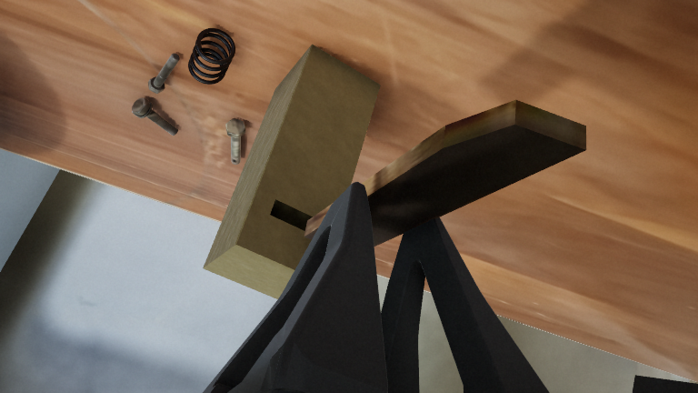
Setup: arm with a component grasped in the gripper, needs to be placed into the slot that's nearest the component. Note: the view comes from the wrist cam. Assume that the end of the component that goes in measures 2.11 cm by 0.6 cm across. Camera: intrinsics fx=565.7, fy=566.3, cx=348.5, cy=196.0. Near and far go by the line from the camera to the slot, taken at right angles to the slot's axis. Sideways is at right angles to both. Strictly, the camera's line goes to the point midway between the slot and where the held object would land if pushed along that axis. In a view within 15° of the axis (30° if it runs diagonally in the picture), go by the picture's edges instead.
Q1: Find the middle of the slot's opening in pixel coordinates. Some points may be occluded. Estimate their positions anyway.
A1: (298, 219)

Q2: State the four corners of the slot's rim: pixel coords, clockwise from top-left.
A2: (275, 199), (325, 223), (320, 238), (269, 214)

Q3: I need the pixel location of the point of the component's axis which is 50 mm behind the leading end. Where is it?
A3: (412, 193)

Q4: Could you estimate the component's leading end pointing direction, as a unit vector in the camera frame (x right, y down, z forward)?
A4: [-0.47, 0.31, 0.83]

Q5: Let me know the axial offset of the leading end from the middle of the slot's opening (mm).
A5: 18 mm

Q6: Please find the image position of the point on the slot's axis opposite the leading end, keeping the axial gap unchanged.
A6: (318, 205)

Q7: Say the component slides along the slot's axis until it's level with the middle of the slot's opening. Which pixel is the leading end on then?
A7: (310, 249)

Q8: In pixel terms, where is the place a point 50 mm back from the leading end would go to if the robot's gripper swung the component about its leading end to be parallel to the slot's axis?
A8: (414, 195)

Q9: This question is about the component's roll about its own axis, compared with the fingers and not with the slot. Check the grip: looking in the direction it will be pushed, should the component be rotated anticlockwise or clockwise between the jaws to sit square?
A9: It should be rotated clockwise between the jaws.

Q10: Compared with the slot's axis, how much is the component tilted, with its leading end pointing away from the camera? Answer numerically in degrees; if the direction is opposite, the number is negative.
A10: 0

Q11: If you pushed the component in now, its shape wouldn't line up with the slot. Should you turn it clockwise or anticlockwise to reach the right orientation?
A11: Turn it clockwise.

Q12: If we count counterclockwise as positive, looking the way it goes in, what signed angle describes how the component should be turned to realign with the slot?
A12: -6°
